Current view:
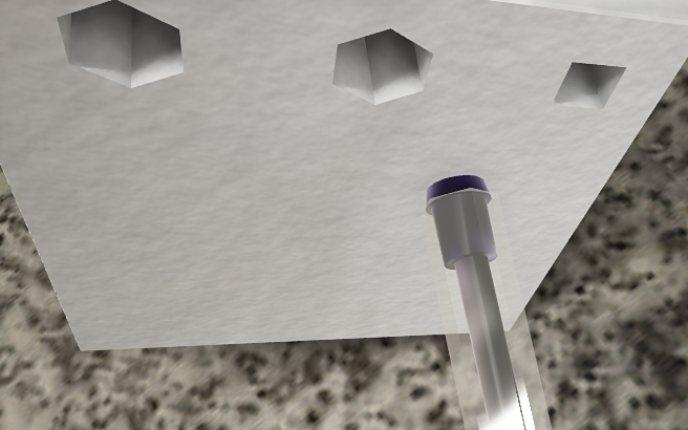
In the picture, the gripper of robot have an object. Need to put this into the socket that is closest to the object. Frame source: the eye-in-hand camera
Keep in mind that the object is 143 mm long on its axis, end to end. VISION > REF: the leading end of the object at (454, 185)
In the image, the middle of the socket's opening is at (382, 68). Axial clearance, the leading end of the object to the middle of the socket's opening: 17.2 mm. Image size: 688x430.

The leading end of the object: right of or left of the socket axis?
right
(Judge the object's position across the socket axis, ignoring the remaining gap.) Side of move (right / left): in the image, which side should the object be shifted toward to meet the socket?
Left
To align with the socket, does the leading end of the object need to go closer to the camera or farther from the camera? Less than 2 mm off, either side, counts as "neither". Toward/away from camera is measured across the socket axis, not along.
neither
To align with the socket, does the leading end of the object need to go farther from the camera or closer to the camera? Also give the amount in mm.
0.7 mm farther
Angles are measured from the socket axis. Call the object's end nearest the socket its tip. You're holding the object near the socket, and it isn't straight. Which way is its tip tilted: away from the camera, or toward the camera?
toward
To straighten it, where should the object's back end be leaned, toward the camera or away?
It should be leaned toward the camera.
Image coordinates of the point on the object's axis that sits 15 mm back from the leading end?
(486, 329)
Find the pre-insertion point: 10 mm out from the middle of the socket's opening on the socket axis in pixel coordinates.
(394, 141)
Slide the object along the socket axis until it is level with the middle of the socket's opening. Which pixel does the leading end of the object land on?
(429, 57)
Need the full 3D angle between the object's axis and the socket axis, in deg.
14
